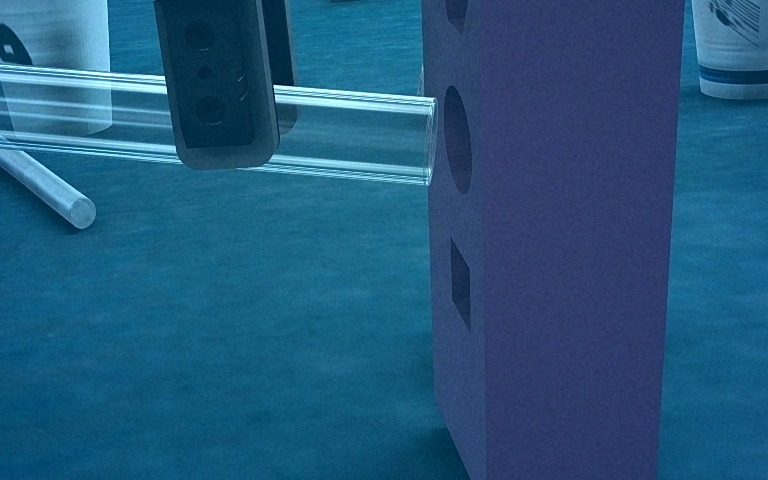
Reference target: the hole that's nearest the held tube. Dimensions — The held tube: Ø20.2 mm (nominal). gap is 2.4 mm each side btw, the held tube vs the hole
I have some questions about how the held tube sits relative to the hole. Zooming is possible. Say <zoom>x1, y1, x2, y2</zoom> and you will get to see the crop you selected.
<zoom>280, 20, 540, 280</zoom>
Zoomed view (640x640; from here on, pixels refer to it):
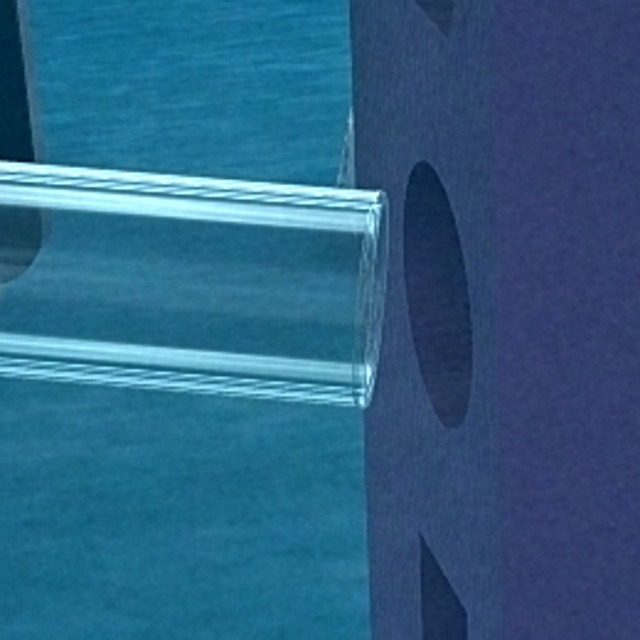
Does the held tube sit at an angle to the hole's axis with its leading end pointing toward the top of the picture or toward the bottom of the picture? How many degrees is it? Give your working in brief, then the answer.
Leading end at [377, 300]
30 mm back along its center line: [56, 273]
If it were straight, that would be at [55, 340]
The difference has a component of 67.4 px toward the top of the picture
At about 10.96 px/mm, that's 67.4 / 10.96 = 6.1 mm
Its back end leans asin(6.1 / 30) = 12° that way, so its leading end points toward the bottom of the picture
Final answer: 12° down
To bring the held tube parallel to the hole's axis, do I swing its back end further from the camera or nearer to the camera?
Nearer
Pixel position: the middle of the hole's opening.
[436, 296]
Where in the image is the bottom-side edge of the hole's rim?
[452, 431]
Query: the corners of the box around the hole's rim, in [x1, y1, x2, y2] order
[402, 161, 472, 430]
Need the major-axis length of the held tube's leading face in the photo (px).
220
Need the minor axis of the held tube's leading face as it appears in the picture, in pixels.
15
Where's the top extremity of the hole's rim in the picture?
[420, 160]
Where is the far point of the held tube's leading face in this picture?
[384, 306]
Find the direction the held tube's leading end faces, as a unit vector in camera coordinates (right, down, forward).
[0.99, 0.09, -0.10]
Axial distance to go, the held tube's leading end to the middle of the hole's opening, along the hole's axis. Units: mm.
5.6 mm
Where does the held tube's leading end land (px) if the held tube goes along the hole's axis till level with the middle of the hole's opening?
[437, 293]
